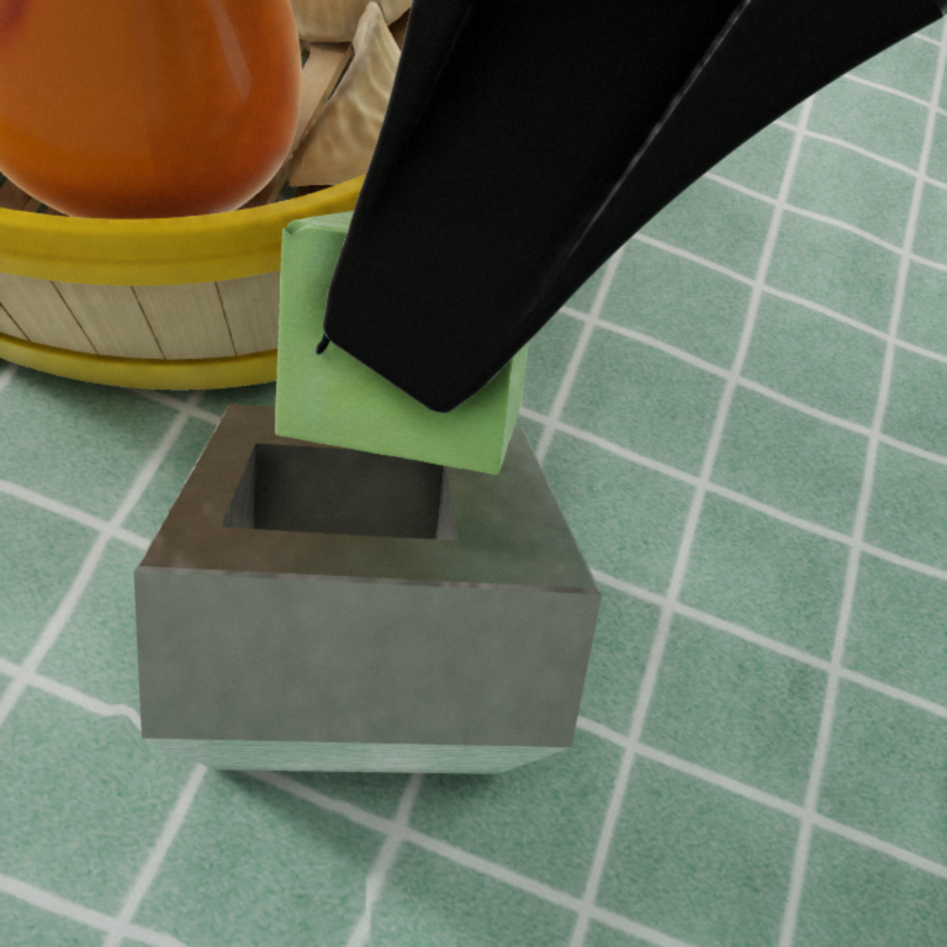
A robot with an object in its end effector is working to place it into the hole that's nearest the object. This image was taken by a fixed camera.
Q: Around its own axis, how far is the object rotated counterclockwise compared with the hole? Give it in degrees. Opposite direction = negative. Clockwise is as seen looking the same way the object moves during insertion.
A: -14
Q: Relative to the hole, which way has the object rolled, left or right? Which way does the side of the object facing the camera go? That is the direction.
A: Left
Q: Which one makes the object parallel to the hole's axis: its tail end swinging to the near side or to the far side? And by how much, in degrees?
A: 1 degree to the near side
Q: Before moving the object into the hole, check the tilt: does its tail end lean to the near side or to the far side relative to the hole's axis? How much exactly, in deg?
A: 1 degree to the far side
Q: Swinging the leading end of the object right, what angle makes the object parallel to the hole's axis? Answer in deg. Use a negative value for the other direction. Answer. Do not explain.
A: 0
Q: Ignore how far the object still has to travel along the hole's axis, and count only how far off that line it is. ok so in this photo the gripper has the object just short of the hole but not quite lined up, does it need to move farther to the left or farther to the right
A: farther to the left
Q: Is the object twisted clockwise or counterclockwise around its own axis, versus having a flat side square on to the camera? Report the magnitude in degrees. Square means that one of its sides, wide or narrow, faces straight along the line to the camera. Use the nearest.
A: 11 degrees clockwise
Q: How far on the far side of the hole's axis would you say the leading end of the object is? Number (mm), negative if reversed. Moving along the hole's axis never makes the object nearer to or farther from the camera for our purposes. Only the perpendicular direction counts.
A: -5.7
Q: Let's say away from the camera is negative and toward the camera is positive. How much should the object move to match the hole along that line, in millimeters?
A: -5.7 mm
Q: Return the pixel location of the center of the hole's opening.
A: (347, 486)
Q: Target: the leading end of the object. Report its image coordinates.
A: (409, 425)
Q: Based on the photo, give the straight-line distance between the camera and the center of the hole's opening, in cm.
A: 14.8 cm
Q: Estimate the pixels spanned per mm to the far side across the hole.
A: 2.2
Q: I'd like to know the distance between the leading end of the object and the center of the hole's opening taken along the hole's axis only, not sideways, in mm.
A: 14.5
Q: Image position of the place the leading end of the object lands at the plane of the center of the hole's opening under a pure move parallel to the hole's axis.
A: (402, 503)
